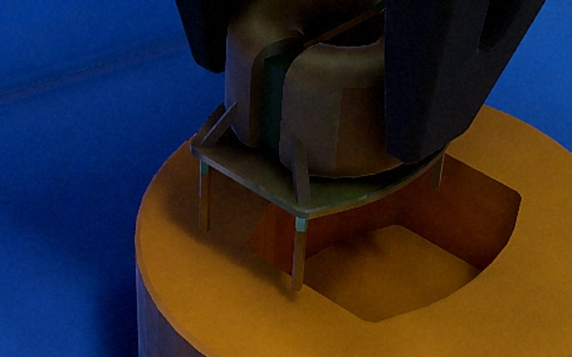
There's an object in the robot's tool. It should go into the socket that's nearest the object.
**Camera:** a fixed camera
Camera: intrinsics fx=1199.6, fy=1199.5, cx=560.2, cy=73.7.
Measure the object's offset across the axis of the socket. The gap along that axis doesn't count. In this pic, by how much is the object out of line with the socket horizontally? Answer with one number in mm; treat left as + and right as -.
+9.0 mm
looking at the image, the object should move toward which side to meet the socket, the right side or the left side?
the right side
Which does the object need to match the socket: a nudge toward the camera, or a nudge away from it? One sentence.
It needs a nudge away from the camera.
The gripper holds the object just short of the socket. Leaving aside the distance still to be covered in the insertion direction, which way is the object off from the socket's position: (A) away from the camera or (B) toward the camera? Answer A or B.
B
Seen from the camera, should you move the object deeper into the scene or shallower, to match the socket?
Deeper
